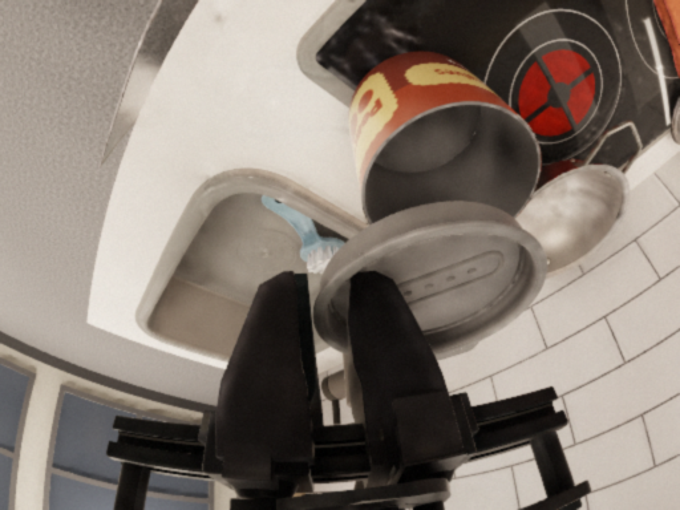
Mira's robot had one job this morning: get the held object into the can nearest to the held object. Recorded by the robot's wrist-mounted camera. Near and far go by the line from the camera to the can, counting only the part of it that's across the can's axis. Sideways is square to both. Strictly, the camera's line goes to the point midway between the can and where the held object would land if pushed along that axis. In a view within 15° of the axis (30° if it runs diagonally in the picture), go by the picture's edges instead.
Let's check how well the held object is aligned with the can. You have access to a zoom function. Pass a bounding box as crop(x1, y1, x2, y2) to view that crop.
crop(210, 0, 630, 420)
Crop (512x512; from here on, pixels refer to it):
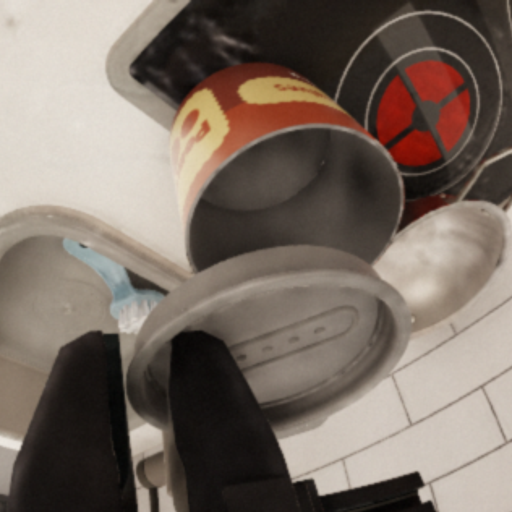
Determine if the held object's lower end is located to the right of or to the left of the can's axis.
left
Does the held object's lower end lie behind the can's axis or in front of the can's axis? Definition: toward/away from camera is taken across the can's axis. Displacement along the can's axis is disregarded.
behind
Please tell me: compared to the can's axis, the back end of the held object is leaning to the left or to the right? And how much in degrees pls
right, 1°
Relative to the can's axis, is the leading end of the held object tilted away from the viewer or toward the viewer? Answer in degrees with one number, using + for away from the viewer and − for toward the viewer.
1
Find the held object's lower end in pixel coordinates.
[265, 344]
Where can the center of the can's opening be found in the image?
[301, 231]
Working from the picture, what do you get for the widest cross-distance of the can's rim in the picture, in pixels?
221 px
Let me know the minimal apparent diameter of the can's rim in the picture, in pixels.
165 px
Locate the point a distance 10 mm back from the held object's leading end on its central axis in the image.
[276, 380]
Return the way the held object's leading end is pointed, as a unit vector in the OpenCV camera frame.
[-0.08, -0.75, 0.65]
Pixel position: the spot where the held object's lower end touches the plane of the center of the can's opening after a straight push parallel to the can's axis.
[241, 258]
